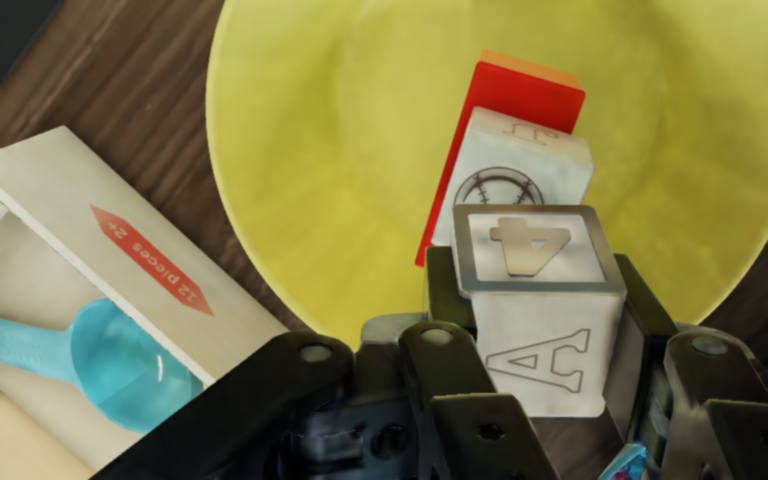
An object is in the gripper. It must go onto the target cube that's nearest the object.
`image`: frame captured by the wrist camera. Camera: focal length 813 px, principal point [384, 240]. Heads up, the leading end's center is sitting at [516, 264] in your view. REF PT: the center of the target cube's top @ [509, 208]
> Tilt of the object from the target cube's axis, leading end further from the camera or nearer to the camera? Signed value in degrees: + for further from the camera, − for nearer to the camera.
-13

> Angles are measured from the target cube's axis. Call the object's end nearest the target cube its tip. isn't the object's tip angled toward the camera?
yes

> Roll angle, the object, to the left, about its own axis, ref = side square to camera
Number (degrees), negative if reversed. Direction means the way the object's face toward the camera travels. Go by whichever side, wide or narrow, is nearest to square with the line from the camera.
-16

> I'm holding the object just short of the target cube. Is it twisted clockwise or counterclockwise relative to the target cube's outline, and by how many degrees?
Counterclockwise, 14 degrees.

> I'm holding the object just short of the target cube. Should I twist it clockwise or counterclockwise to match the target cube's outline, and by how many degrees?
Clockwise, 14 degrees.

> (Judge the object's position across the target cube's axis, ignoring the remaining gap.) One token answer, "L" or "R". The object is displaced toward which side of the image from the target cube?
R

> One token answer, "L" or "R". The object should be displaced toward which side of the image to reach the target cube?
L

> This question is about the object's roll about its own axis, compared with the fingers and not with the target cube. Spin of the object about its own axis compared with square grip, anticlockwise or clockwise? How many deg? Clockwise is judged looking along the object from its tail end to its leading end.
anticlockwise, 3°

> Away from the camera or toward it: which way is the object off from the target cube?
away

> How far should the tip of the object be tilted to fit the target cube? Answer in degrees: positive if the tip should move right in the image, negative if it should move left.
+9°

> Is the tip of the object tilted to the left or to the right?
The tip is tilted to the left.

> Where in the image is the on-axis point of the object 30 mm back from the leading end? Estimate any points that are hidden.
[537, 355]

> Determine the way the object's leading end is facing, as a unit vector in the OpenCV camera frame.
[0.01, -0.53, 0.85]

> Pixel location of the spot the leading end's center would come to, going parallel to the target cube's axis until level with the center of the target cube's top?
[517, 239]
